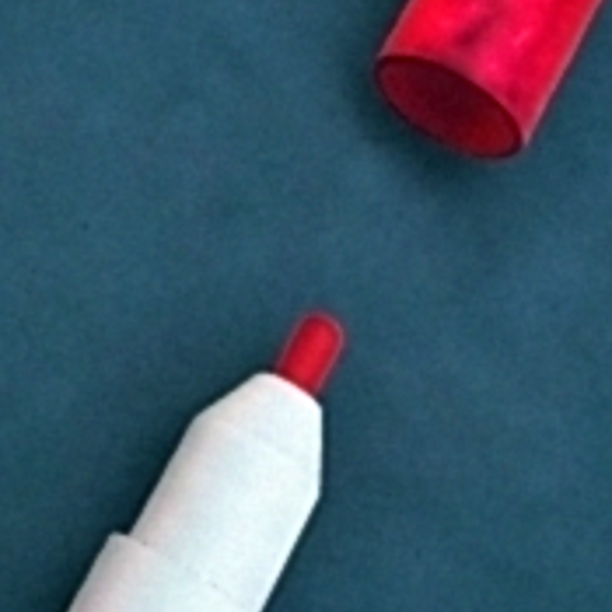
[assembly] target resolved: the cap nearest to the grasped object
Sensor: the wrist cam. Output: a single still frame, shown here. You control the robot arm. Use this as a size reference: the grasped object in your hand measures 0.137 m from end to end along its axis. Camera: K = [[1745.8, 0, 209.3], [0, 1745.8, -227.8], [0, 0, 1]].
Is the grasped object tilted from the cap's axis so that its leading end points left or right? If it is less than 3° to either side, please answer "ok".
ok

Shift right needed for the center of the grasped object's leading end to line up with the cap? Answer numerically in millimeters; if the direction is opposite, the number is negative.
0.3

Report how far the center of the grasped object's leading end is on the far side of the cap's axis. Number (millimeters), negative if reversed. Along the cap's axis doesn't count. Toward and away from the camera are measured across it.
-0.4

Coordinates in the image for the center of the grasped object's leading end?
(327, 319)

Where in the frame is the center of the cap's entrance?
(445, 109)

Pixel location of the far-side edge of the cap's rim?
(431, 135)

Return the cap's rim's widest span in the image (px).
150 px

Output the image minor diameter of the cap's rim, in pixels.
61 px

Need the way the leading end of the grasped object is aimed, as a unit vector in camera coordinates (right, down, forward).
[0.49, -0.72, 0.49]
